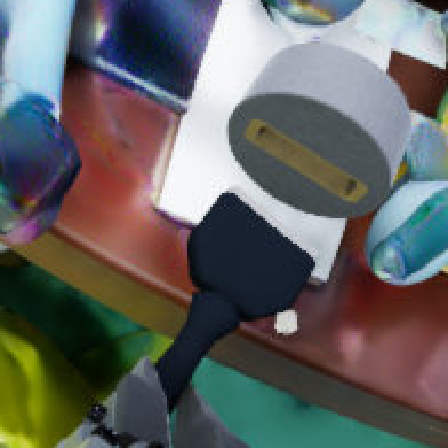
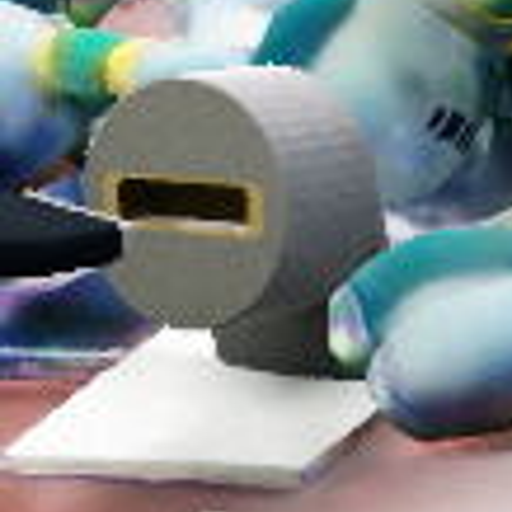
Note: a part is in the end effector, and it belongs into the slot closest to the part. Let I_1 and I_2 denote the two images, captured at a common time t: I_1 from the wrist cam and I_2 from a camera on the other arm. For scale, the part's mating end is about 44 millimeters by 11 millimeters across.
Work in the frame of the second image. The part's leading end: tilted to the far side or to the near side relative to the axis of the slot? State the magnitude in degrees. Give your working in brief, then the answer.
If it were straight, the part would be seen about 50° from end-on
It's seen about 54° from end-on
Its tail end leans 54 - 50 = 4° to the far side, so its leading end points to the near side
Answer: near side, 4°
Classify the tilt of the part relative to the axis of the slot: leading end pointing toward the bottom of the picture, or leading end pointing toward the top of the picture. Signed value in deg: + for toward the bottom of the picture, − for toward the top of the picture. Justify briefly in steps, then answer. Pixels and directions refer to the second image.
Leading end at (79,223)
10 mm back along its center line: (43,229)
If it were straight, that would be at (45,229)
The difference has a component of 0.1 px toward the bottom of the picture
At about 3.8 px/mm, that's 0.1 / 3.8 = 0.0 mm
Its tail end leans asin(0.0 / 10) = 0° that way
Answer: 0
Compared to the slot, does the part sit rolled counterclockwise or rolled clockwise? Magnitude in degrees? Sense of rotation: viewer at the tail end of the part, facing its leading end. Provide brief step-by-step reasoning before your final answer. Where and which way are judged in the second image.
Across its leading end, its midline runs from (78,239) to (80,206)
Matched to the slot, that would run from (79,239) to (78,206)
So it's rolled about 8° clockwise
Answer: clockwise, 8°
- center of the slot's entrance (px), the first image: (305,162)
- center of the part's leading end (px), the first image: (273,222)
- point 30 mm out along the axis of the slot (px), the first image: (275,218)
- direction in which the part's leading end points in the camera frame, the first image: [0.50, -0.59, 0.64]
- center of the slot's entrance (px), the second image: (182,204)
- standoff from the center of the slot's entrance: 32.1 mm
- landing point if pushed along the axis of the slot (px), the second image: (182,204)
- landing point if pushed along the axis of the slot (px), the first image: (305,161)
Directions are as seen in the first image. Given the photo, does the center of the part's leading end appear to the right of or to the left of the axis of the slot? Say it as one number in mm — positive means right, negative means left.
-0.1
